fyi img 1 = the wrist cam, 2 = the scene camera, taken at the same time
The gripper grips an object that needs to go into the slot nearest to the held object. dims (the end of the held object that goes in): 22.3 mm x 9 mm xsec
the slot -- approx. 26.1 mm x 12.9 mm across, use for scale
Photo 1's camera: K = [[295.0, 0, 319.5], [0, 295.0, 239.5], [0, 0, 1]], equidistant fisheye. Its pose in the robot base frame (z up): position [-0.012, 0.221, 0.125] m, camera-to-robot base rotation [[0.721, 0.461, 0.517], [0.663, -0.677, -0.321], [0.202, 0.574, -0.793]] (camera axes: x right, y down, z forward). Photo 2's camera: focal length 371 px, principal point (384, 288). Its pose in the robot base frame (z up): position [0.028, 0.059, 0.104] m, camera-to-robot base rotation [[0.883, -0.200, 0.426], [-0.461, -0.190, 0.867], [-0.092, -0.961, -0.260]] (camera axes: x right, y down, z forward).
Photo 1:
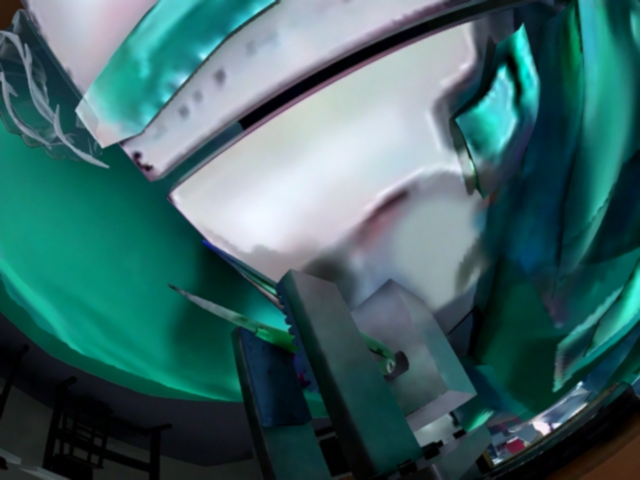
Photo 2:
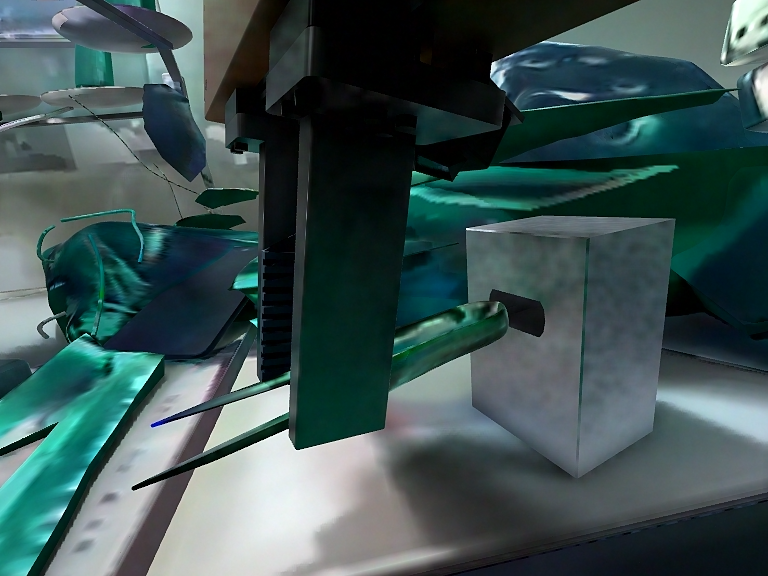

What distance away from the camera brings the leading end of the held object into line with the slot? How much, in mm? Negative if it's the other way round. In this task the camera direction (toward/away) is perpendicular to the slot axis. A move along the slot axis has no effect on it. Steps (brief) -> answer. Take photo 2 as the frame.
Photo 2: leading end at (502, 312), slot at (514, 311)
Photo 1: leading end at (389, 366), slot at (388, 370)
Let g be the gap along the axis, d the offset away from photo 2's camera, and s the offset downward in photo 2
s ≈ -1.0 mm
In photo 2 it looks 4.1 mm out along the axis: 0.73 g + 0.68 d = 4.1
In photo 1 it looks -2.1 mm across the axis (down is positive): -0.95 d - 0.33 s = -2.1
Solving: g = 3.2 mm, d = 2.6 mm
So: -2.6

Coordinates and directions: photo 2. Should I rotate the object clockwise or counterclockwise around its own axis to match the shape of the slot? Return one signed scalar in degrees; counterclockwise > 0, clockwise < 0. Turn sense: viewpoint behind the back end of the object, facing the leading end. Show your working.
Across its leading end, its midline runs from (501, 301) to (503, 324)
Matched to the slot, that would run from (501, 301) to (503, 324)
So it's rolled about 0°
So: 0

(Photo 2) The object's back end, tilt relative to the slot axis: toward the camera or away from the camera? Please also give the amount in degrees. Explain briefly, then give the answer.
Leading end at (502, 312)
50 mm back along its center line: (379, 361)
If it were straight, that would be at (379, 350)
The difference has a component of 3.2 px away from the camera
At about 1.22 px/mm, that's 3.2 / 1.22 = 2.6 mm
Its back end leans asin(2.6 / 50) = 3° that way, so its leading end points toward the camera
So: away, 3°

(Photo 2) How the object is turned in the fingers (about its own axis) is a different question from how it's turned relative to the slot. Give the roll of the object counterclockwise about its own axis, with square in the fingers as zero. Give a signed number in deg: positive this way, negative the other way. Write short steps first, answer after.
Across its leading end, its midline runs from (501, 301) to (503, 324)
Square in the fingers, that would run from (501, 301) to (503, 323)
So it's rolled about 1° counterclockwise
So: 1

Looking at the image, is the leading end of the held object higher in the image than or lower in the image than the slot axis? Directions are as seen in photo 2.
higher

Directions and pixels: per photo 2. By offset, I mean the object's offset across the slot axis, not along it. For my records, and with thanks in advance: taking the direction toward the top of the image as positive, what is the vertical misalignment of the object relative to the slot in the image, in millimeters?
+1.0 mm

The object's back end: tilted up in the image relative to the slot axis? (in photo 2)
no
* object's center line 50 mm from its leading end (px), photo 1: (321, 336)
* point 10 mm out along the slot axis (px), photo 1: (377, 367)
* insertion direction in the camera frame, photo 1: [0.72, 0.46, 0.52]
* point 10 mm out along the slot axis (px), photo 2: (493, 318)
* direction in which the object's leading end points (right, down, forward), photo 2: [0.88, -0.27, 0.39]
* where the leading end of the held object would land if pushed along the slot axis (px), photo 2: (508, 310)
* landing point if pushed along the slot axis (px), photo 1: (392, 367)
